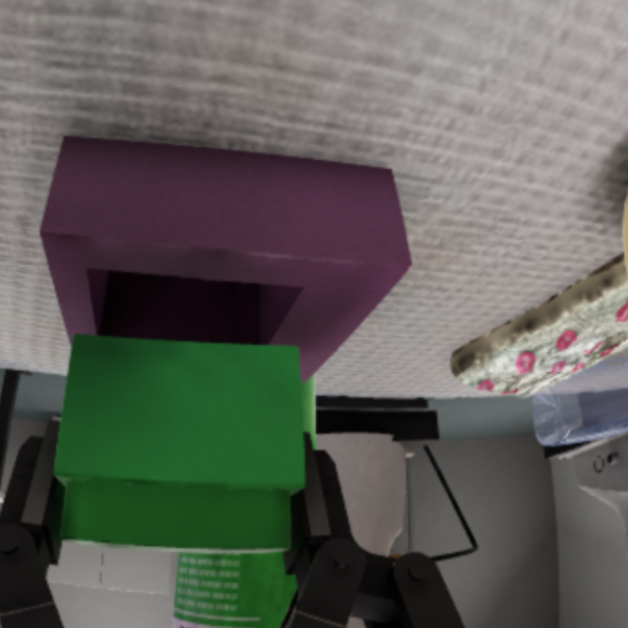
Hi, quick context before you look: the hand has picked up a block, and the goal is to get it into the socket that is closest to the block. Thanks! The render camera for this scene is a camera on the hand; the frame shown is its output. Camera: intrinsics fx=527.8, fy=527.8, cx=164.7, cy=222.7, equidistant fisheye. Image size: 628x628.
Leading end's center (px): (181, 380)
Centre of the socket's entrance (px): (186, 321)
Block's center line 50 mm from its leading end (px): (173, 540)
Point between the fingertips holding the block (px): (177, 452)
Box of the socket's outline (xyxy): [86, 267, 304, 358]
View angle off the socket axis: 66°
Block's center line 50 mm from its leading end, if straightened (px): (169, 540)
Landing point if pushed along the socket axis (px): (185, 320)
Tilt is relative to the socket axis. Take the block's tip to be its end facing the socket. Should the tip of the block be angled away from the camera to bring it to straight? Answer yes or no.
no
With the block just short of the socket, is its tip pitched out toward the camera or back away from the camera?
Back away from the camera
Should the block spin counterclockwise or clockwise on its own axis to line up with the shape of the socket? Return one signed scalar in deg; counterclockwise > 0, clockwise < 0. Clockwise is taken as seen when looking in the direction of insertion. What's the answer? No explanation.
-2
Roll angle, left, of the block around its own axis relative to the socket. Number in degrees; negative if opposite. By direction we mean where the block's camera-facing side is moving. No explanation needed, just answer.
2
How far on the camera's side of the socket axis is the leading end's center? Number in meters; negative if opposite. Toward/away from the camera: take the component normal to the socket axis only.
0.000
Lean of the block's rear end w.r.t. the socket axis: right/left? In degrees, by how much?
Right, 1°
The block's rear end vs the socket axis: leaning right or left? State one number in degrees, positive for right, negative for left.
1
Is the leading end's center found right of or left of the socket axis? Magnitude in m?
Left, 0.001 m
